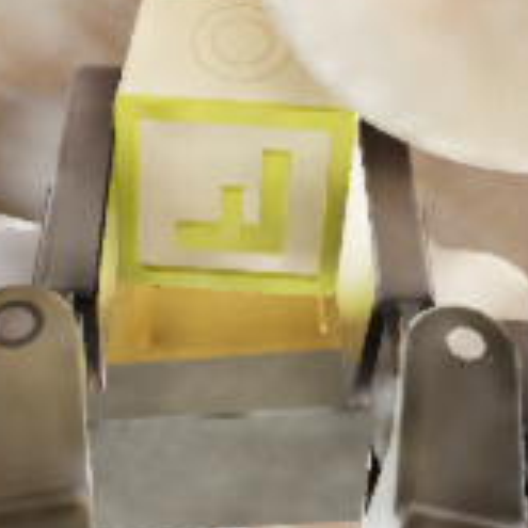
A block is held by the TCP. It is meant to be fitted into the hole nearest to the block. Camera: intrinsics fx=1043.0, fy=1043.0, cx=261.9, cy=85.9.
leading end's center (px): (232, 217)
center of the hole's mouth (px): (227, 268)
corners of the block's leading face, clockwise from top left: (145, 148), (328, 161), (335, 299), (117, 284)
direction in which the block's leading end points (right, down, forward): [-0.07, 0.85, 0.52]
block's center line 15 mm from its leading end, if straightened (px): (222, 131)
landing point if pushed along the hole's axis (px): (243, 315)
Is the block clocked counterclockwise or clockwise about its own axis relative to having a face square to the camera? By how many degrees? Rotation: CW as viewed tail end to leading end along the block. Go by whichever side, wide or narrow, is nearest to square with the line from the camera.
0°
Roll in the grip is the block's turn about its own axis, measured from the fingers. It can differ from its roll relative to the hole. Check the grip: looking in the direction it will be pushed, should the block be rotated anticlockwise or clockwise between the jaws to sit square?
It should be rotated anticlockwise between the jaws.
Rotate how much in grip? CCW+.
+3°
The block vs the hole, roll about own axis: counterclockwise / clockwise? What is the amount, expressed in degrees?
2° clockwise
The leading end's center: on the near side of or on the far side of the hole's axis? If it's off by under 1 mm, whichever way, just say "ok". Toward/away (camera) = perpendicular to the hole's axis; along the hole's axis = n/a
near side
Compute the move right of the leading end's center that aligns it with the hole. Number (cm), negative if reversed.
-0.17
